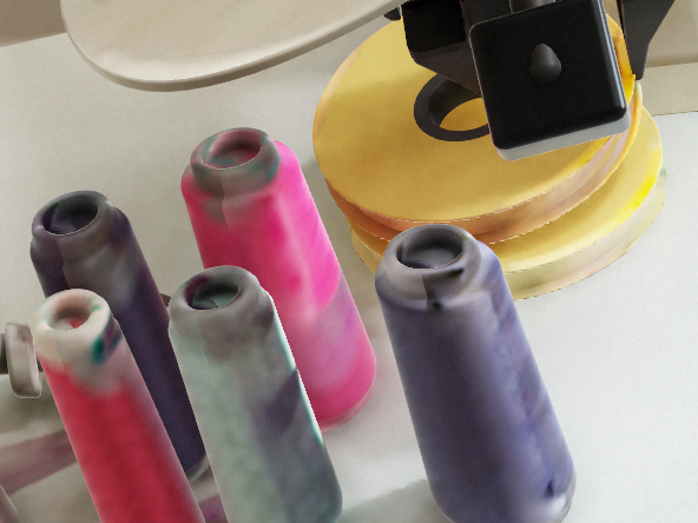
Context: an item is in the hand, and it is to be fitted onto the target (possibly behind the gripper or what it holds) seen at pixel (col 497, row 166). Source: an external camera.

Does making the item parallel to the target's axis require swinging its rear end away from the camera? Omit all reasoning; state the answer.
yes
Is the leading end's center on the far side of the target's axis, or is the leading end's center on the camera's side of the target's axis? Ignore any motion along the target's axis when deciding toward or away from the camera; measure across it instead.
far side
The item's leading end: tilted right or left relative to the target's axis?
right
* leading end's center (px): [479, 128]
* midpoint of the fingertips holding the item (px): [569, 86]
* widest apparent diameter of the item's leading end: 329 px
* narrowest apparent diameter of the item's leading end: 218 px
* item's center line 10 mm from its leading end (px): [473, 110]
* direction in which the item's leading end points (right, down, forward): [0.36, 0.59, 0.72]
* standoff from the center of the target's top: 14.0 mm
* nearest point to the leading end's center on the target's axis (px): [490, 137]
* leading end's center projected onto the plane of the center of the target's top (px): [486, 157]
